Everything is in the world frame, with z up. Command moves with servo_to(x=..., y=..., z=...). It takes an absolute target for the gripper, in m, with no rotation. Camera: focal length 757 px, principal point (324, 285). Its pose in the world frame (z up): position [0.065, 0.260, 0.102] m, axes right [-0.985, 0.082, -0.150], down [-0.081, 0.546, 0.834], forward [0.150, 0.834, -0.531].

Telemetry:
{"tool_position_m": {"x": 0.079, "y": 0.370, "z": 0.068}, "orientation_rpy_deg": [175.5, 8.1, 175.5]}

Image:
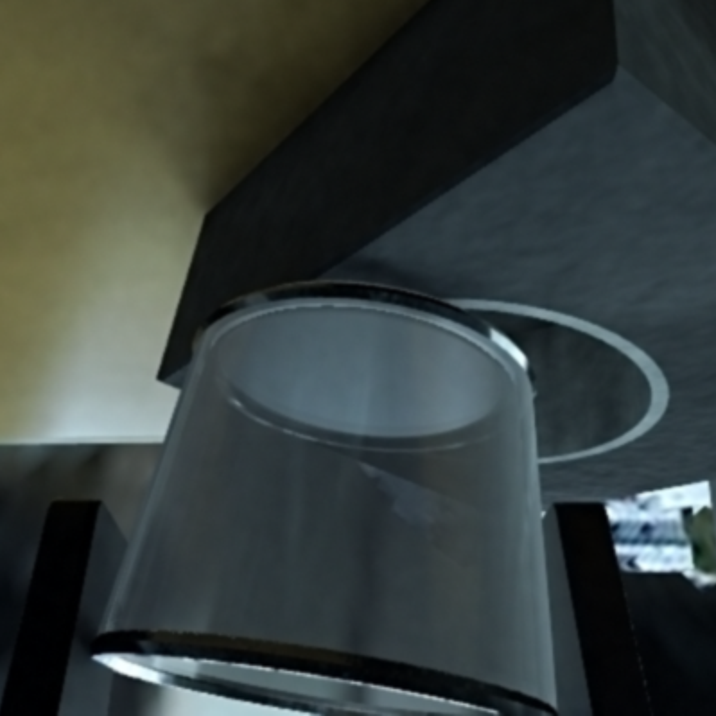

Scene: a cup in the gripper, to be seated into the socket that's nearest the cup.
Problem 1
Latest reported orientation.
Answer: [175.5, 8.1, 175.5]

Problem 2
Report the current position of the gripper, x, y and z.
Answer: {"x": 0.079, "y": 0.370, "z": 0.068}

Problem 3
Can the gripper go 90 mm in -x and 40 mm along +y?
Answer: servo_to(x=-0.011, y=0.410, z=0.068)
